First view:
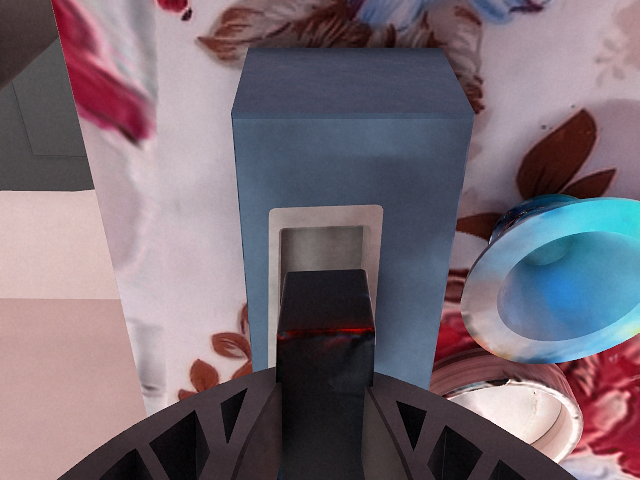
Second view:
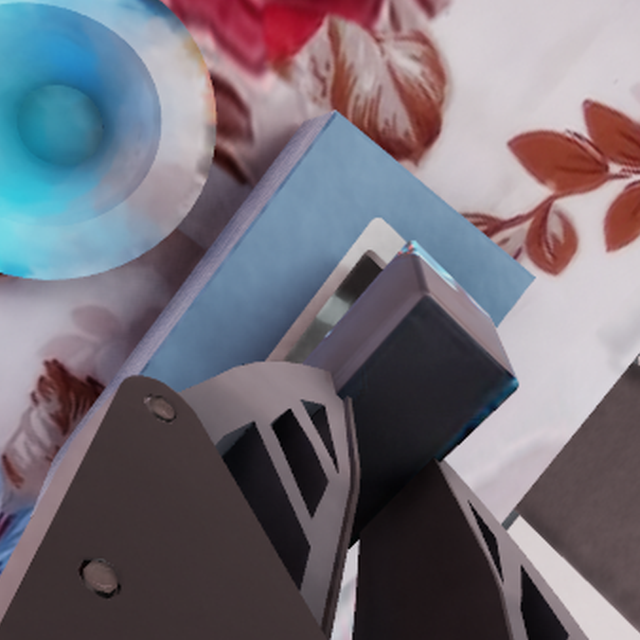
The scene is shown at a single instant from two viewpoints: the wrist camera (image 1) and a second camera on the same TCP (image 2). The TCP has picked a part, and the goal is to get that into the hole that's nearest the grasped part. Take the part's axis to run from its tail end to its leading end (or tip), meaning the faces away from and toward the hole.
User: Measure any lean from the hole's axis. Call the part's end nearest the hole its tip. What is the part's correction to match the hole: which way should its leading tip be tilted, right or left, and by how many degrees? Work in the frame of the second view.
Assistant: Left, 8.7 degrees
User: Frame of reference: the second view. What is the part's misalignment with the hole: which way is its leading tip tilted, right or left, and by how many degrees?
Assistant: Right, 8.7 degrees
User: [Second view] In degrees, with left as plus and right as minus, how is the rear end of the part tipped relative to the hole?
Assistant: +8.7°
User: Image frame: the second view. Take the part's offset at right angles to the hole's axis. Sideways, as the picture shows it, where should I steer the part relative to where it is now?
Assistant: Further left
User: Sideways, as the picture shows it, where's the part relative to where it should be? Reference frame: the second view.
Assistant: Too far right
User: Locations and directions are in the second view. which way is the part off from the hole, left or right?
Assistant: right
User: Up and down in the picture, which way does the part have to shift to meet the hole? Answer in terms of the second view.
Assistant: Down
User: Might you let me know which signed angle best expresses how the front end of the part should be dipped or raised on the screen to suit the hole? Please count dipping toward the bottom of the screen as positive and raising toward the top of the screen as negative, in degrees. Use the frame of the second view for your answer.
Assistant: +12.1°
